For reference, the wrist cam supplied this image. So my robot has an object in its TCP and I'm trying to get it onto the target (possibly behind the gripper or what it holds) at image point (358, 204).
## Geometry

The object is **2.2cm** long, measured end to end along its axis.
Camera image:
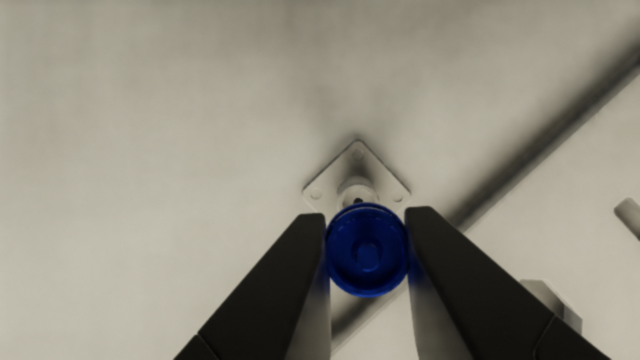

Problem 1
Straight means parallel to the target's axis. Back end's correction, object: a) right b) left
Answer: a

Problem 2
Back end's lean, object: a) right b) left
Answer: b

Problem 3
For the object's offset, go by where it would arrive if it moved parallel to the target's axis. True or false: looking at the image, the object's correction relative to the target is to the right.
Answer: False

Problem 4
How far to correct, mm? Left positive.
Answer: 0.9 mm

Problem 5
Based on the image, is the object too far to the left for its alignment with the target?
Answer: No

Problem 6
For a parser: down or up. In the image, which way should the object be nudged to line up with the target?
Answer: up

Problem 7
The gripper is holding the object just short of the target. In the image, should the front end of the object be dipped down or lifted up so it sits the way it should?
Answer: up
